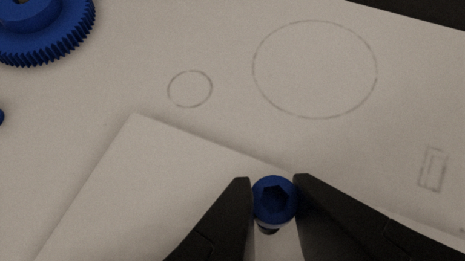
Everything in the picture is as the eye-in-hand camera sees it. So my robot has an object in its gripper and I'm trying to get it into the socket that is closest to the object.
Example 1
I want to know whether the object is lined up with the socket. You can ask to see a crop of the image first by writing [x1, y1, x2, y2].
[210, 141, 330, 261]
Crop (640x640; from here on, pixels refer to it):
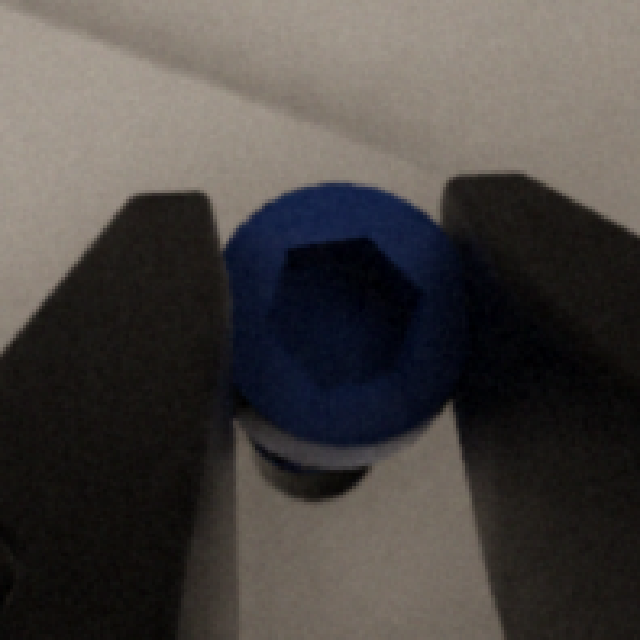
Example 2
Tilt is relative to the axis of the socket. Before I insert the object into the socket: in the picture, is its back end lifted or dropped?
Dropped
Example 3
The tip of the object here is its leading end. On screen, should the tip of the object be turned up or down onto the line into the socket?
down
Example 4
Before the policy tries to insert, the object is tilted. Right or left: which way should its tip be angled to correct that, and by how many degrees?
Right, 3 degrees
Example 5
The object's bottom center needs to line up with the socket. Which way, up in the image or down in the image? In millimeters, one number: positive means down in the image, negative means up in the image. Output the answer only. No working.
-4.3
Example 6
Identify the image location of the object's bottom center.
[305, 403]
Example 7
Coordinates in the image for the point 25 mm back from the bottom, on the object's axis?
[337, 324]
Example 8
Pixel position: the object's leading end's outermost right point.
[375, 403]
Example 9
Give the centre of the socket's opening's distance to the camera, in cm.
15.6 cm
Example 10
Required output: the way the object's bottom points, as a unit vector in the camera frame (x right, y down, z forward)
[0.02, 0.36, 0.93]
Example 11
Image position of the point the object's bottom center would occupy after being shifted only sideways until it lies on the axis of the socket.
[313, 335]
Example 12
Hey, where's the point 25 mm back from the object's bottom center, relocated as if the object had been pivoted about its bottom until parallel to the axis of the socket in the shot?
[305, 259]
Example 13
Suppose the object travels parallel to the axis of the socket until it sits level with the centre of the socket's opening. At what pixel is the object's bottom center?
[305, 496]
